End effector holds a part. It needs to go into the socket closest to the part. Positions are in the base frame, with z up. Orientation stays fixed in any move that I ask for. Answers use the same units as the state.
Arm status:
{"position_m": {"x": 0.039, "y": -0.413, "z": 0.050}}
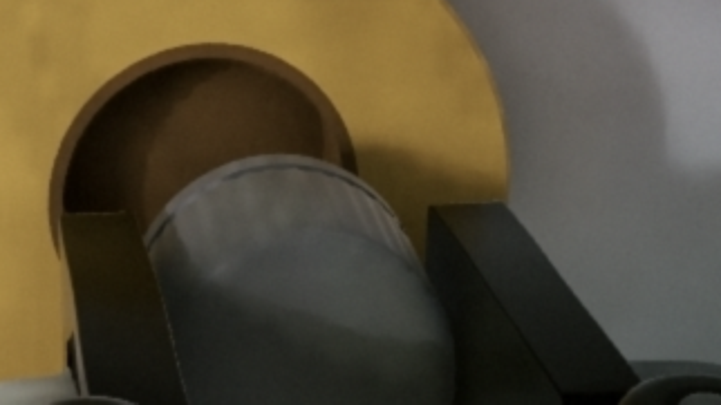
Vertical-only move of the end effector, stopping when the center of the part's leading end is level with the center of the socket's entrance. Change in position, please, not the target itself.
{"x": 0.000, "y": 0.000, "z": -0.015}

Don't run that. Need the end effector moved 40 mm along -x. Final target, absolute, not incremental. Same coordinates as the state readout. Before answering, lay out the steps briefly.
Now at {"x": 0.039, "y": -0.413, "z": 0.050}
Move by {"x": -0.040, "y": 0.000, "z": 0.000}
x: 0.039 - 0.040 = -0.001
y: -0.413 + 0.000 = -0.413
z: 0.050 + 0.000 = 0.050
So: {"x": -0.001, "y": -0.413, "z": 0.050}
